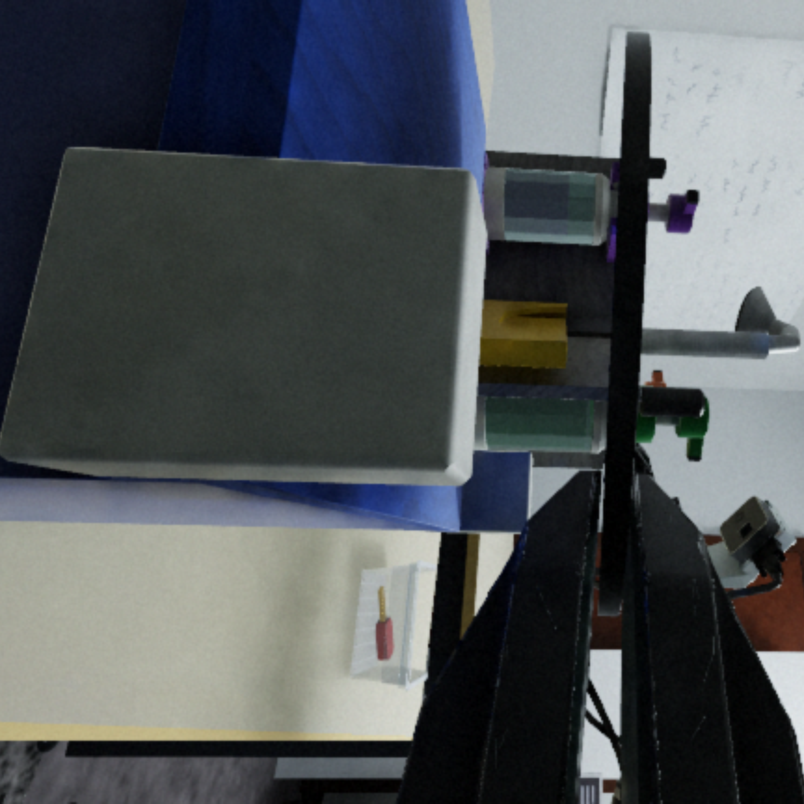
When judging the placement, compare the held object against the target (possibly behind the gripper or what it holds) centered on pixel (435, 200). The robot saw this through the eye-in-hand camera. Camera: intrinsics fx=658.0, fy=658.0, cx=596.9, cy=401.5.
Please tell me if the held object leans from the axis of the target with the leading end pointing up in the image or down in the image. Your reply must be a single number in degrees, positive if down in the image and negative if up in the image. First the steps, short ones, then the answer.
Leading end at (610, 336)
10 mm back along its center line: (661, 338)
If it were straight, that would be at (661, 338)
The difference has a component of 0.1 px up in the image
At about 5.11 px/mm, that's 0.1 / 5.11 = 0.0 mm
Its tail end leans asin(0.0 / 10) = 0° that way
Answer: 0
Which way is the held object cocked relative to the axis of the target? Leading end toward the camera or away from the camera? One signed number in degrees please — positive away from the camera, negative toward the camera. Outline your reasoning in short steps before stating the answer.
If it were straight, the held object would be seen about 94° from end-on
It's seen about 90° from end-on
Its tail end leans 94 - 90 = 4° toward the camera, so its leading end points away from the camera
Answer: 4
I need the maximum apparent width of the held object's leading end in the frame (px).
584 px
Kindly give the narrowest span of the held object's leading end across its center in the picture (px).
8 px
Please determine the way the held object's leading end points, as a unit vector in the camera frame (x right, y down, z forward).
[-1.00, -0.05, 0.02]
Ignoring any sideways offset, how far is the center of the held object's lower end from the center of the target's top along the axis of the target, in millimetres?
34.3 mm
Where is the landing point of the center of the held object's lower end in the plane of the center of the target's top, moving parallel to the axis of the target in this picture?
(432, 328)
